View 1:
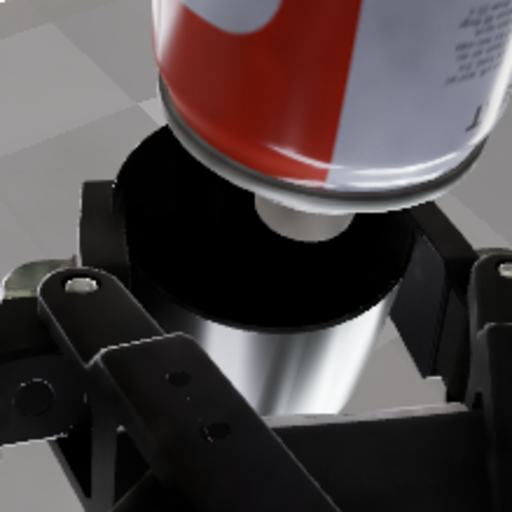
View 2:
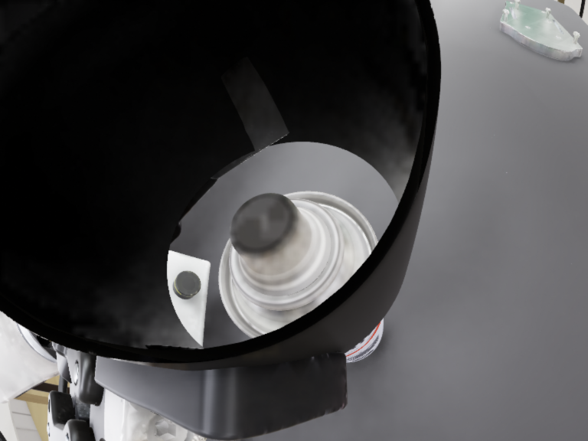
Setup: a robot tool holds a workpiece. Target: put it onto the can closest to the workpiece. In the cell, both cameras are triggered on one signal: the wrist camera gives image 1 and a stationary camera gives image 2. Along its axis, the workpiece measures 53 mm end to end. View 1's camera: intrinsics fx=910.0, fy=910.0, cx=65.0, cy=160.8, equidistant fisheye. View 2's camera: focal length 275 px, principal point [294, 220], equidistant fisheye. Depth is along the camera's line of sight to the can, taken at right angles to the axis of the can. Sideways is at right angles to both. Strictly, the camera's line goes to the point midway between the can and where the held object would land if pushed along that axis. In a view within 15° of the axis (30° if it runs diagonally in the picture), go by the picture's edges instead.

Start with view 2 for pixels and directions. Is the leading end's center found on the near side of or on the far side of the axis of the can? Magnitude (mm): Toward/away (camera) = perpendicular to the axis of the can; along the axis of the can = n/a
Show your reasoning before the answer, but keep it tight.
View 2: leading end at [271, 235], can at [260, 221]
View 1: leading end at [265, 205], can at [304, 207]
Let g be the gap along the axis, d the offset away from view 2's camera, and s the offset to the right in view 2
s ≈ -0.1 mm
In view 2 it looks -3.4 mm out along the axis: 0.63 g + 0.78 d = -3.4
In view 1 it looks -6.5 mm across the axis (right is positive): 0.96 d + 0.28 s = -6.5
Solving: g = 3.0 mm, d = -6.7 mm
=> near side, 6.7 mm

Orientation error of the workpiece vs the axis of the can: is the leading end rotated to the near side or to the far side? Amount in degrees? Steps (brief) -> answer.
Leading end at [271, 235]
30 mm back along its center line: [188, 118]
If it were straight, that would be at [182, 120]
The difference has a component of 2.7 px to the near side
At about 3.37 px/mm, that's 2.7 / 3.37 = 0.8 mm
Its back end leans asin(0.8 / 30) = 2° that way, so its leading end points to the far side
=> far side, 2°
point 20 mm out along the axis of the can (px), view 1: [287, 286]
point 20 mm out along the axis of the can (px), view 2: [214, 162]
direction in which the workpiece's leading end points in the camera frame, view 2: [0.26, 0.49, 0.83]
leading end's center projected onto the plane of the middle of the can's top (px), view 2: [276, 241]
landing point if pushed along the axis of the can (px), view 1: [267, 192]
